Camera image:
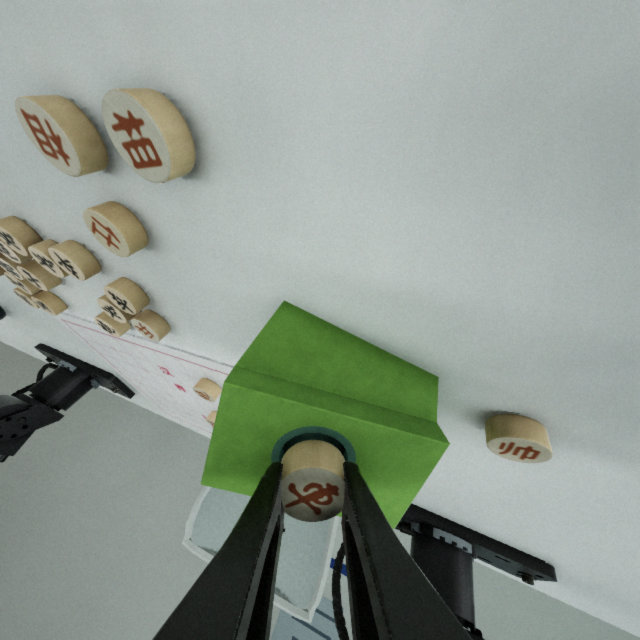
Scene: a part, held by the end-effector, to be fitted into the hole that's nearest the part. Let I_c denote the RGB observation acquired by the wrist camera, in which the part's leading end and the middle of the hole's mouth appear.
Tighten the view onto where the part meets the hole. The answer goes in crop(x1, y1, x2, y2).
crop(270, 380, 390, 500)
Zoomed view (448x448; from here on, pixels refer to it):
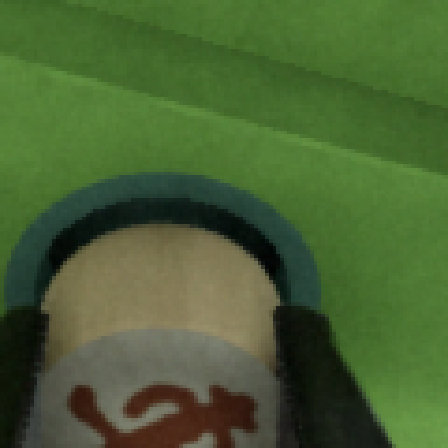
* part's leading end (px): (161, 315)
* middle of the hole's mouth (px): (162, 298)
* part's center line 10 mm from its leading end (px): (159, 409)
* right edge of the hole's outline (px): (291, 302)
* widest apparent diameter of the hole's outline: 256 px
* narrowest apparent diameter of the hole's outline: 193 px
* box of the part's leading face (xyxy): [41, 217, 281, 406]
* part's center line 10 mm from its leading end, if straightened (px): (158, 412)

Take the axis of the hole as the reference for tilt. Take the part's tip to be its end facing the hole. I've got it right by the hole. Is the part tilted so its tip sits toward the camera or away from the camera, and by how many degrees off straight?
Tip away from the camera, 2.5°

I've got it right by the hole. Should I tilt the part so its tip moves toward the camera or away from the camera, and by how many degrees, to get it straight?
Tip toward the camera, 2.5°

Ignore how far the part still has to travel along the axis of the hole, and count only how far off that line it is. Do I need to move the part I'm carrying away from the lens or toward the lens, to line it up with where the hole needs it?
I need to move it away from the lens.
